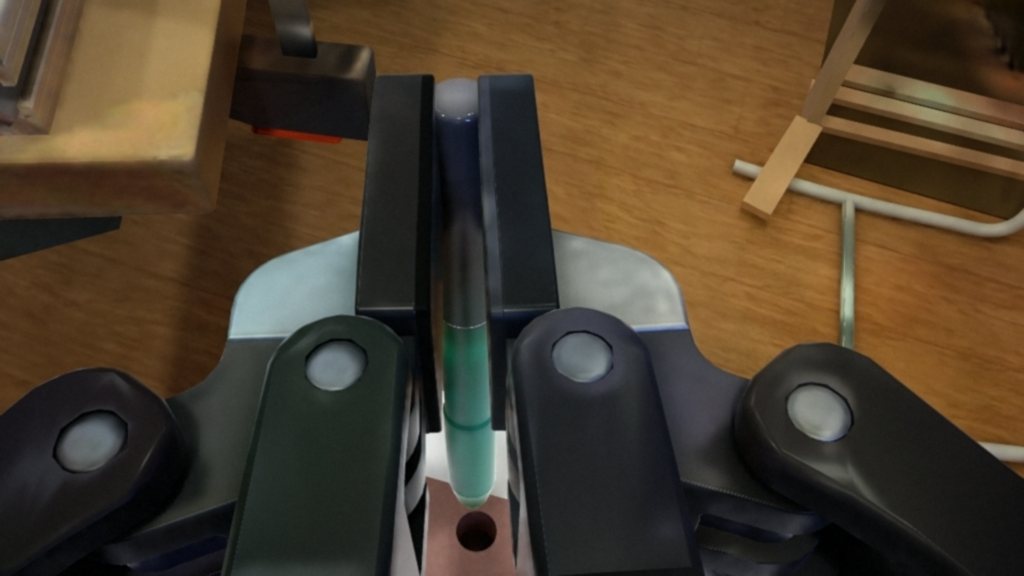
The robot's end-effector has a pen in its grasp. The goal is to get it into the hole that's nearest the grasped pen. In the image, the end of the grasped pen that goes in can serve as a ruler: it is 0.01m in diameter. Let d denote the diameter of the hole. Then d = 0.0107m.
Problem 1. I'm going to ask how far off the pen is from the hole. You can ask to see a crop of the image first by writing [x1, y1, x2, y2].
[370, 376, 570, 576]
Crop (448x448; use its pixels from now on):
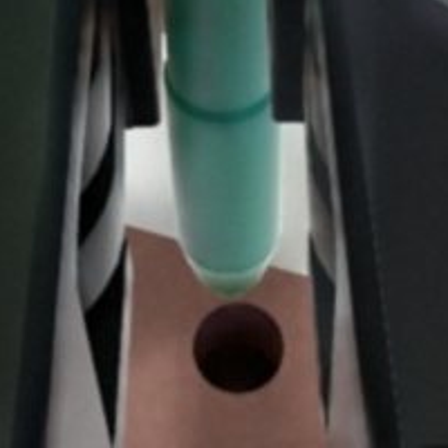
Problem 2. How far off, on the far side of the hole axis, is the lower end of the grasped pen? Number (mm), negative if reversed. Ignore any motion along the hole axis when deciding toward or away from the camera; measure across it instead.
-3.9
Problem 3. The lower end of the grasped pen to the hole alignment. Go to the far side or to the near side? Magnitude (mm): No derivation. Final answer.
3.9 mm to the far side
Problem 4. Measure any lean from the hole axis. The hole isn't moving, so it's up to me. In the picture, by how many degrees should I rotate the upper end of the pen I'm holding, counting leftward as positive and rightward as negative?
-2°
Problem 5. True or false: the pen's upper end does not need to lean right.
false
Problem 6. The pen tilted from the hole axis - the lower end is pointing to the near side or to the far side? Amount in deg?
6° to the near side
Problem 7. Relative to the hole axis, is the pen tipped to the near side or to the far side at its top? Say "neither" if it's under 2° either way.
Far side
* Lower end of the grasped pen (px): x=230, y=286
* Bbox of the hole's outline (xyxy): [193, 302, 283, 393]
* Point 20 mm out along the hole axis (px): x=241, y=294
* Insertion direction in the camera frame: [-0.05, 0.53, 0.85]
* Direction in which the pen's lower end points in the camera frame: [-0.02, 0.62, 0.78]
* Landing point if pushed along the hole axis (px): x=226, y=380
